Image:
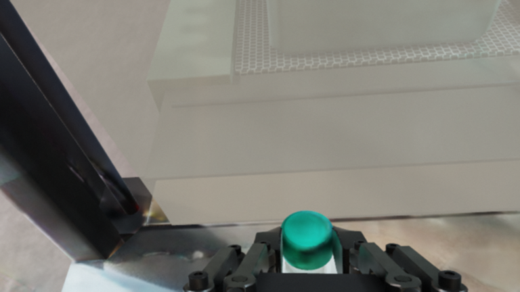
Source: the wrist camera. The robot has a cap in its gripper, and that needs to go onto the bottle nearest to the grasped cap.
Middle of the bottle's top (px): x=305, y=255
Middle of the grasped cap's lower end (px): x=306, y=248
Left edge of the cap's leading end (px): x=280, y=247
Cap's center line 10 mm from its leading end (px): x=306, y=237
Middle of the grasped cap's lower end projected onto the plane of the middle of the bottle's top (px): x=306, y=255
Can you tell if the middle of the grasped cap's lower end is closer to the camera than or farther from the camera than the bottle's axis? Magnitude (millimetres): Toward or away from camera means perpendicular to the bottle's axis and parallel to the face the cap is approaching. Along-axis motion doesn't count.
0.3 mm farther
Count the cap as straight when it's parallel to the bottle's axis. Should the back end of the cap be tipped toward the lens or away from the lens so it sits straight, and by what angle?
Toward the lens, 12°
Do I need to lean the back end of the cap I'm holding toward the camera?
Yes.
